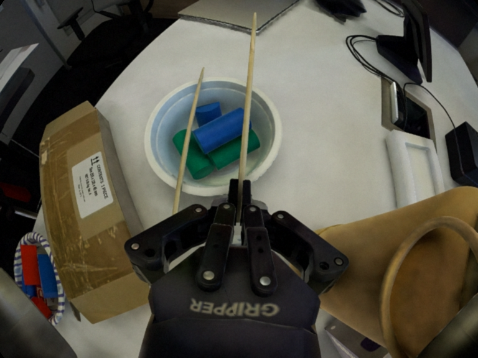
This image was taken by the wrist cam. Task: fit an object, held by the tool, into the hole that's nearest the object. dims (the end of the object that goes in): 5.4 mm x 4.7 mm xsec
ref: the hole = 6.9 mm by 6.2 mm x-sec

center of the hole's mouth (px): (241, 240)
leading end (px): (237, 222)
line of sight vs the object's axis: 77 deg
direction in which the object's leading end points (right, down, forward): [-0.08, 1.00, 0.01]
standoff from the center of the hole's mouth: 18.4 mm
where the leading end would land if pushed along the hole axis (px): (236, 242)
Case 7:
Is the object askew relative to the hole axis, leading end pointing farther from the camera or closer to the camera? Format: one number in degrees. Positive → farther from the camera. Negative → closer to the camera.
-1
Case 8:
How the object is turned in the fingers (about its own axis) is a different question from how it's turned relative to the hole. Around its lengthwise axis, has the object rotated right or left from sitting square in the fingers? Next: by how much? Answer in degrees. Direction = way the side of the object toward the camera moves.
Hard to tell from this view: probably between 17 deg left and 58 deg right. I'd look again from closer, or from another side.
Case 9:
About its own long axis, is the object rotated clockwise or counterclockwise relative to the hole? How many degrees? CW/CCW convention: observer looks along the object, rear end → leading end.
Unclear from this view: probably between 42 deg clockwise and 33 deg counterclockwise. A closer look or another angle would help.
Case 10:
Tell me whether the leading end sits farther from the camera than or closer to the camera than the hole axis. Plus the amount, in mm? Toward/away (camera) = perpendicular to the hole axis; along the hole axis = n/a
Can't tell exactly from this view: somewhere between 10.0 mm closer and 2.0 mm farther. I'd look again from closer, or from another side.
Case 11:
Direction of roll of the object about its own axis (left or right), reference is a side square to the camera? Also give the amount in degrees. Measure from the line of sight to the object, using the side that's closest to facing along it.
Hard to tell from this view: probably between 8 deg left and 66 deg right. A closer look or another angle would help.
